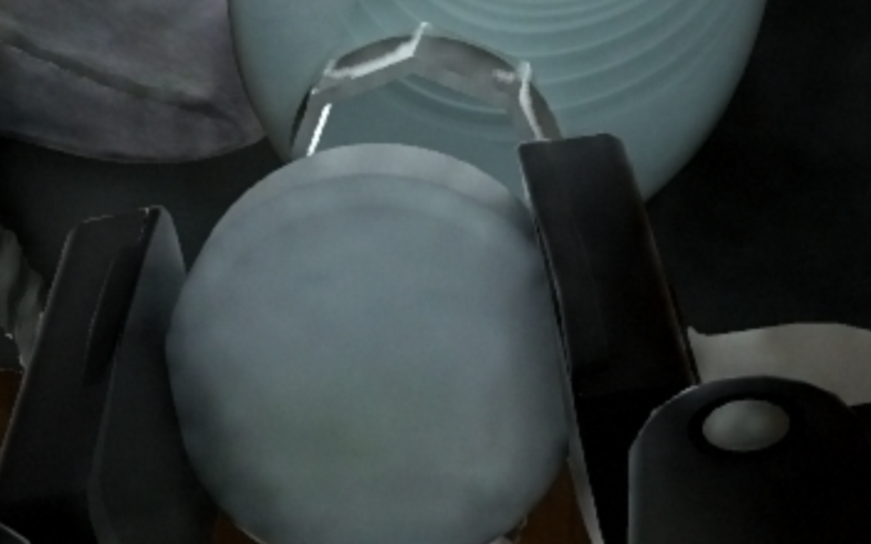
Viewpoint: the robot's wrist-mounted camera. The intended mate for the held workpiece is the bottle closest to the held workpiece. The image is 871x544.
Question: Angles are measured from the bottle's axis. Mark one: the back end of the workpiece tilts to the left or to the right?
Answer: right
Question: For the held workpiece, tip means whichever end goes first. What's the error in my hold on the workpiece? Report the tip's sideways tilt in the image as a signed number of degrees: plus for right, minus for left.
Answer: -3°
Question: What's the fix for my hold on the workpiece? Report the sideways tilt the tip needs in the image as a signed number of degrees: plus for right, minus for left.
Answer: 3°
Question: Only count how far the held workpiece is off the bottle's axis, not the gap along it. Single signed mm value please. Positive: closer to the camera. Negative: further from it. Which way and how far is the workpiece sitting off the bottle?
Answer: -1.5
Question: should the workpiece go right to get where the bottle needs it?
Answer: no
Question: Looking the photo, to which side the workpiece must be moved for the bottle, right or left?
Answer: Left
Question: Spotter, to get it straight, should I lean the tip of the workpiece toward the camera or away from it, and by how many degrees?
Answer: Toward the camera, 14°
